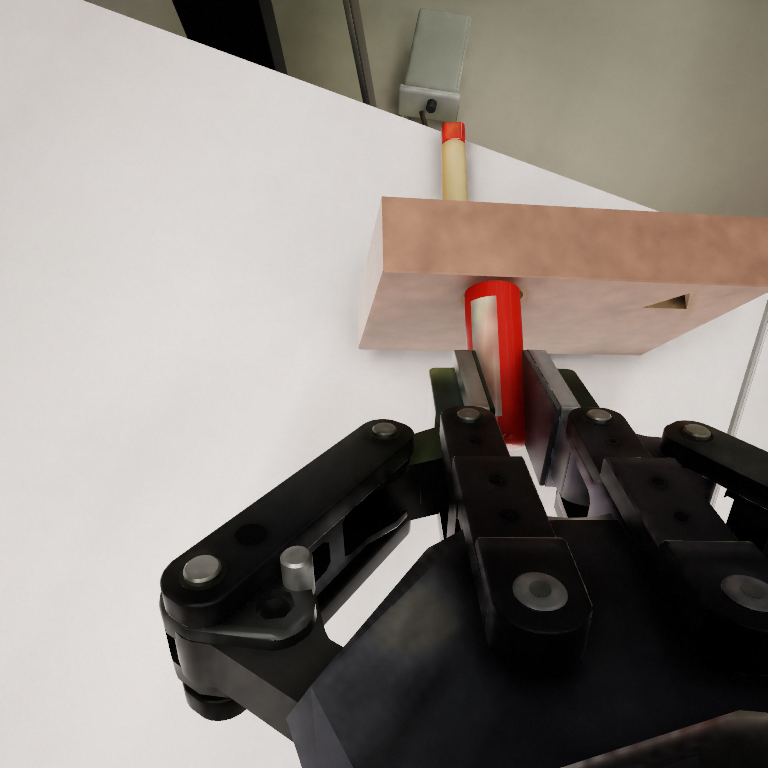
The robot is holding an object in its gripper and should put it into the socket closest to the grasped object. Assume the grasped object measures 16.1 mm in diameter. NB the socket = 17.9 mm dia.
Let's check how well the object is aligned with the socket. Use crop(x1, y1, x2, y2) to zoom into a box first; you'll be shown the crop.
crop(360, 230, 610, 480)
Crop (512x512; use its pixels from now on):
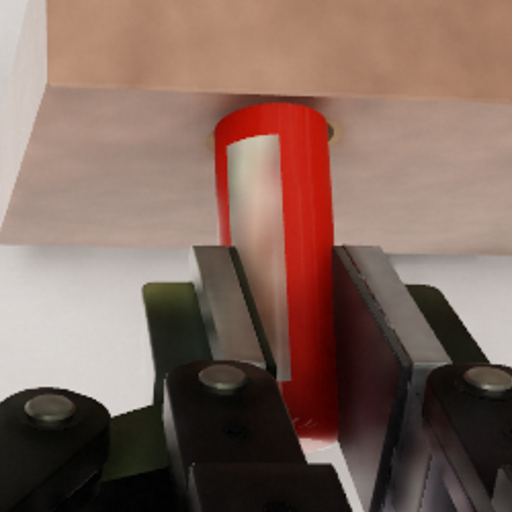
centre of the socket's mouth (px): [273, 137]
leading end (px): [270, 127]
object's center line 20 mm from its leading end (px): [276, 257]
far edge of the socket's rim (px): [274, 158]
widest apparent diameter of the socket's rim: 120 px
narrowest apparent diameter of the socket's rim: 43 px
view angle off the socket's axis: 69.2°
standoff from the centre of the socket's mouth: 2 mm
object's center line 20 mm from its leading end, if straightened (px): [278, 260]
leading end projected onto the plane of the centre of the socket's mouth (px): [269, 116]
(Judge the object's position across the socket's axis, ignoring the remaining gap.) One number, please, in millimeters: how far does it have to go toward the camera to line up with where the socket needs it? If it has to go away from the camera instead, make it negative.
-9 mm
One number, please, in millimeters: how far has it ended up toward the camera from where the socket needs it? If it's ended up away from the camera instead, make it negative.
+9 mm
